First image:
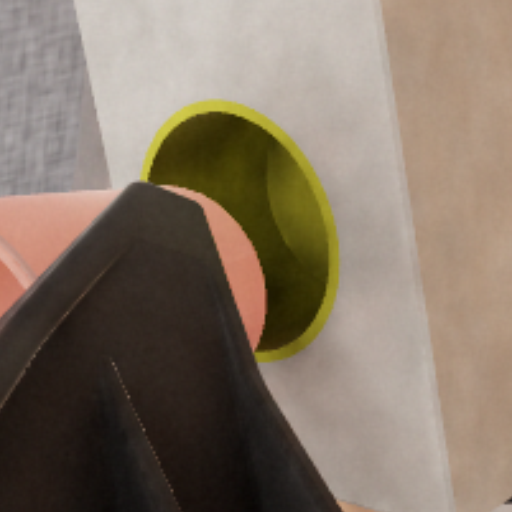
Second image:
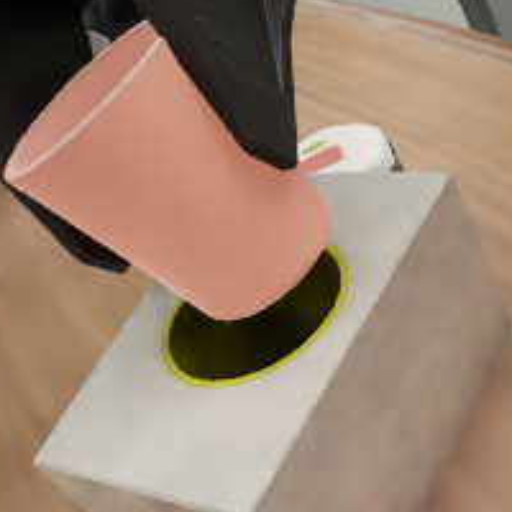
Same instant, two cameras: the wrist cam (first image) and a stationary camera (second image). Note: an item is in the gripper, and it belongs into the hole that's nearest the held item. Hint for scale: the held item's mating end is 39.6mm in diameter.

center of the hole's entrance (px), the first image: [228, 235]
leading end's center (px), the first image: [182, 285]
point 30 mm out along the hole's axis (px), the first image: [81, 288]
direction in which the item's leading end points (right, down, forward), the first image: [0.66, -0.23, 0.72]
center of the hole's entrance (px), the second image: [251, 306]
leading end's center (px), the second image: [271, 262]
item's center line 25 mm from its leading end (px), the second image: [187, 181]
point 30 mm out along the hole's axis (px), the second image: [177, 203]
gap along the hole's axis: 6.7 mm
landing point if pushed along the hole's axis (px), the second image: [286, 285]
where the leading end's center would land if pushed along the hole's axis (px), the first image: [212, 273]
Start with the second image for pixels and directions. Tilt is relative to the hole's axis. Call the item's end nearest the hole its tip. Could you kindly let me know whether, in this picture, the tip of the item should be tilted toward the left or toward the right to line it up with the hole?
The tip should be tilted toward the left.
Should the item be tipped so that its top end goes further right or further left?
right
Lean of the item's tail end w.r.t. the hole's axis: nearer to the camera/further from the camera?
further
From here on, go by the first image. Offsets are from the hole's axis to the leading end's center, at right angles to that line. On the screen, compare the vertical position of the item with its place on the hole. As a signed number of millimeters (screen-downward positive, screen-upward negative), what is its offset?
+5.0 mm
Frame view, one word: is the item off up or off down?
down
